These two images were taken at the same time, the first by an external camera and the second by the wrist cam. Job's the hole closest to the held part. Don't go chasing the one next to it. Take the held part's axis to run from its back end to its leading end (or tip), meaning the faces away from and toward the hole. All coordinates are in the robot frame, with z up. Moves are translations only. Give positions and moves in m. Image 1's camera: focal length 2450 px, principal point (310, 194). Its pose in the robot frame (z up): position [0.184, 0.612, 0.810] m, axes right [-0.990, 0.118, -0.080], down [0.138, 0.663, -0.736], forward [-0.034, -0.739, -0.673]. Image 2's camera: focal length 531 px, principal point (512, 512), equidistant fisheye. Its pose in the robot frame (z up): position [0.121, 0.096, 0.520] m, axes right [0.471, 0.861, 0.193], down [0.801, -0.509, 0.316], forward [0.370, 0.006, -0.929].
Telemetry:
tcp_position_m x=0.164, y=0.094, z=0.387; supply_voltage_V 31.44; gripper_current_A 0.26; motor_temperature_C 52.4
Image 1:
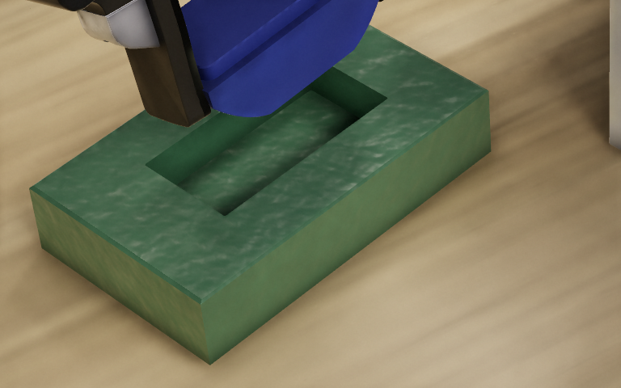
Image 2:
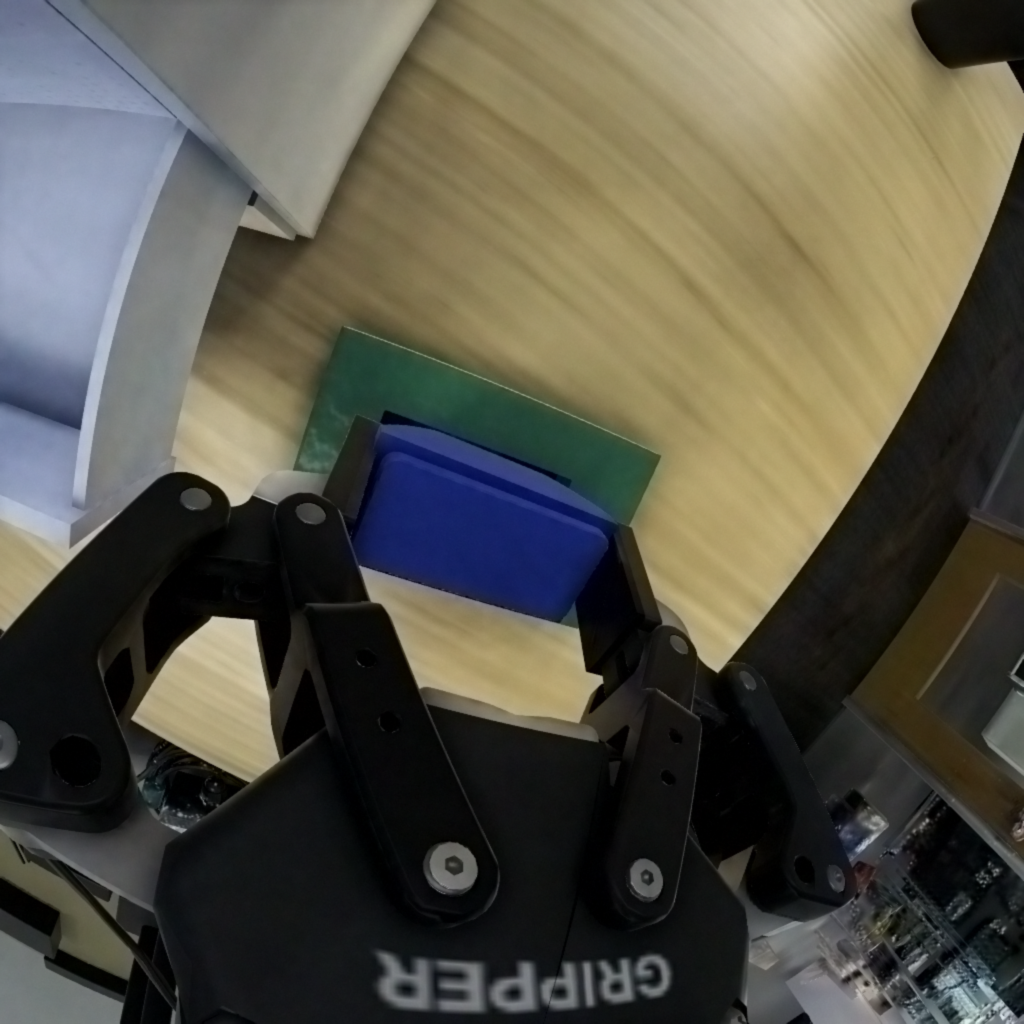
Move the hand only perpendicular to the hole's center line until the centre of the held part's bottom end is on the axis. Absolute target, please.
x=0.168, y=0.093, z=0.387
